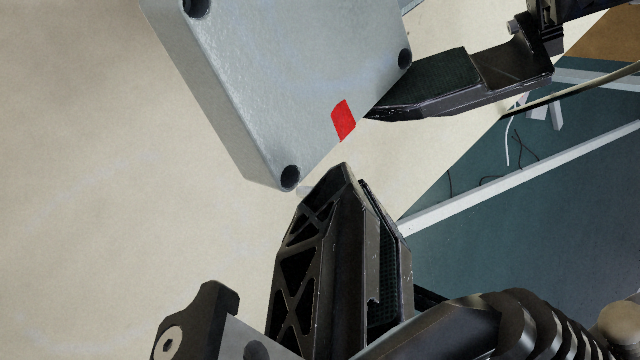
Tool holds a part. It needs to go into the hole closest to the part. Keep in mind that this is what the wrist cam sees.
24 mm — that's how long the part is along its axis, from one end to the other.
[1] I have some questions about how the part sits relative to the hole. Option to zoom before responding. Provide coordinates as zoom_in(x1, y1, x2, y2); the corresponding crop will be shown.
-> zoom_in(260, 140, 360, 240)
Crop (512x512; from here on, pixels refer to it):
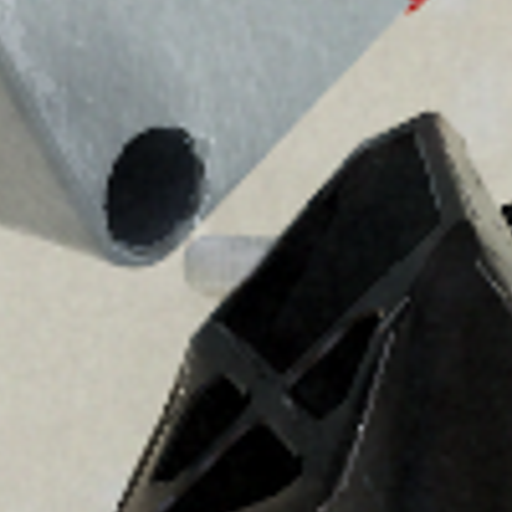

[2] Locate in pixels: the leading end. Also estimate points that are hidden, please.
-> [197, 264]

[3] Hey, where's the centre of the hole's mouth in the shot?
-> [154, 189]

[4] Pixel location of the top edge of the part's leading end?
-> [204, 232]

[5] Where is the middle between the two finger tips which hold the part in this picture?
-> [459, 180]

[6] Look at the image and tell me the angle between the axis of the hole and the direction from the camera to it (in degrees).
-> 46.3°

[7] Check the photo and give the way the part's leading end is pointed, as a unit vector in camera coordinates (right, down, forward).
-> [-0.79, -0.05, 0.62]

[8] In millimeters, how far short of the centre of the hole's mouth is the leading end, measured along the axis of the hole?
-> 2 mm

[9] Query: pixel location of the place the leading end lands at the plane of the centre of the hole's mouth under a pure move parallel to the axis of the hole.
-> [180, 258]

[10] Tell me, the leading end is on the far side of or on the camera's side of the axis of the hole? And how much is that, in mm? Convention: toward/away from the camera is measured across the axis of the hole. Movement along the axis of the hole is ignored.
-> far side, 5 mm

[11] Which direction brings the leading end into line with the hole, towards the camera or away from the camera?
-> towards

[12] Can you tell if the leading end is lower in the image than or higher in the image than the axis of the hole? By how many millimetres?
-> lower, 4 mm

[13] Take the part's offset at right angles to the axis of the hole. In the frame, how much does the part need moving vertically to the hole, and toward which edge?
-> 4 mm, toward the top edge
